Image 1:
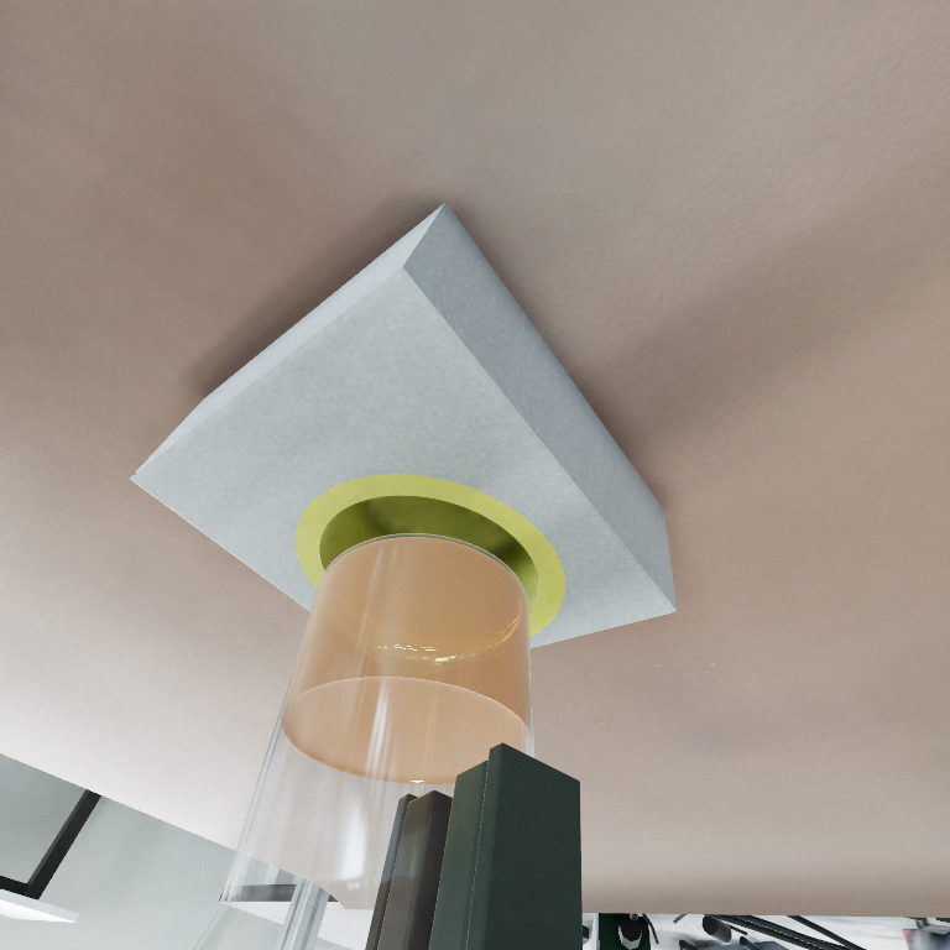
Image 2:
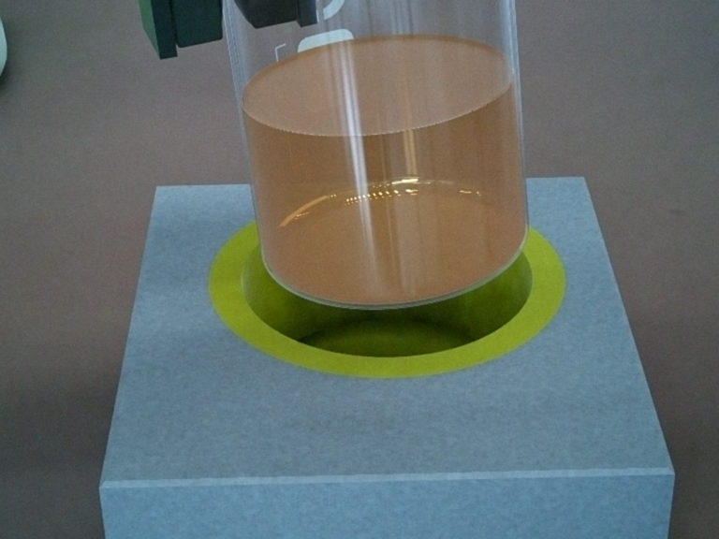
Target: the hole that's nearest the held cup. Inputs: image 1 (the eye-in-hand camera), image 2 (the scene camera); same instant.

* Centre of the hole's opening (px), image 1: (427, 576)
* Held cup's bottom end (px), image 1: (424, 595)
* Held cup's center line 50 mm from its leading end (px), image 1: (404, 750)
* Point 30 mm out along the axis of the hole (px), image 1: (405, 656)
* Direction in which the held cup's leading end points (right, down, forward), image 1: [0.04, -0.67, 0.74]
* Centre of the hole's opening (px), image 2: (386, 273)
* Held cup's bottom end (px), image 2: (395, 250)
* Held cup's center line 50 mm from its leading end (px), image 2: (375, 69)
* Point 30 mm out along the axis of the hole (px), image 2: (385, 171)
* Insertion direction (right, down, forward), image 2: [0.01, 0.85, 0.52]
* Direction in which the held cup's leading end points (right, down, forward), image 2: [0.11, 0.88, 0.46]
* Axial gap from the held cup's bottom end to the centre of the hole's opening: 5.0 mm
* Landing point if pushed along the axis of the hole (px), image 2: (395, 267)
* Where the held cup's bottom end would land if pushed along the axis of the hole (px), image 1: (428, 584)
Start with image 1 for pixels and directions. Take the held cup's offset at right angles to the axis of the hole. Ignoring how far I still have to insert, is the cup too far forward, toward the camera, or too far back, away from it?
It's too far back.
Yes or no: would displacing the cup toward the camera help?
Yes
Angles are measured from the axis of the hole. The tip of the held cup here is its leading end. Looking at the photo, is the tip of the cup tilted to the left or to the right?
To the left.
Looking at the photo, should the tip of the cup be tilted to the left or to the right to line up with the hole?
To the right.
